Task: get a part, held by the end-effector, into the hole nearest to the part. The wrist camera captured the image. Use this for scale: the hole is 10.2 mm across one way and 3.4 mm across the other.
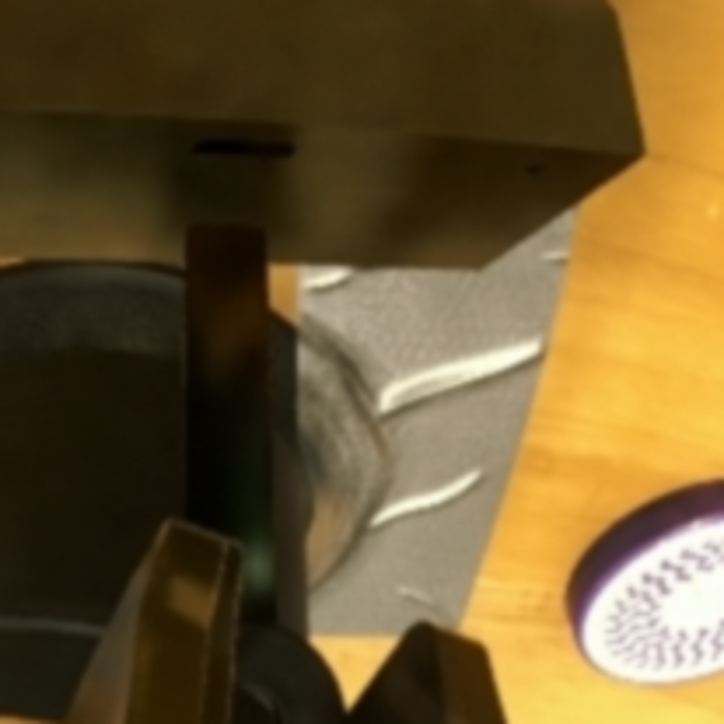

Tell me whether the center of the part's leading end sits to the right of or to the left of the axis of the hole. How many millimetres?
2.3 mm left

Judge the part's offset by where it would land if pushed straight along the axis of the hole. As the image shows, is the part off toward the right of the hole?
No

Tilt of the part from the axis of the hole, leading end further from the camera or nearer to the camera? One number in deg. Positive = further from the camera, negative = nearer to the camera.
-6

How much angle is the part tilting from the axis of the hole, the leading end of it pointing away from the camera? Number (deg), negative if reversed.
-6
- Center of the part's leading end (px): (226, 224)
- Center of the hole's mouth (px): (245, 148)
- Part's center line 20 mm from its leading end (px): (232, 431)
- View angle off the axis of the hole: 66°
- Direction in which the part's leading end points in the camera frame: [-0.03, -0.99, 0.13]
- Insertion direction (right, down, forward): [-0.06, -0.97, 0.23]
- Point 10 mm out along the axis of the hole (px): (251, 243)
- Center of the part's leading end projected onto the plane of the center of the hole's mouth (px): (222, 150)
